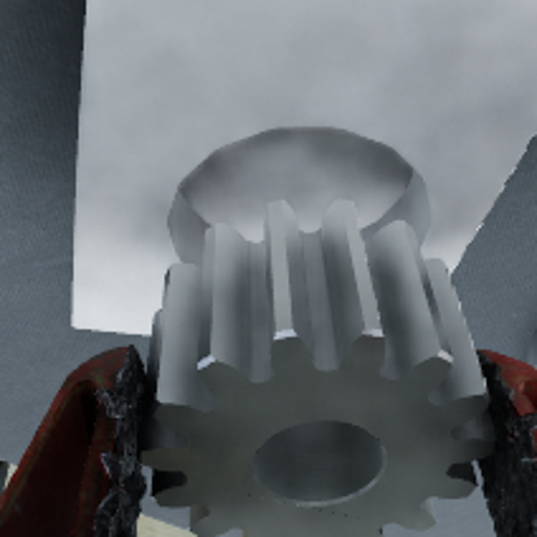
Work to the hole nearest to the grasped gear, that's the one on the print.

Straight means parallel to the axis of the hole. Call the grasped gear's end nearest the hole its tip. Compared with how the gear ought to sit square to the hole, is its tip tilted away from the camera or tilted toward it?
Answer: Away from the camera

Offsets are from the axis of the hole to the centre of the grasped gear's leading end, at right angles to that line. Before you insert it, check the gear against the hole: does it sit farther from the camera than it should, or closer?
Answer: Closer
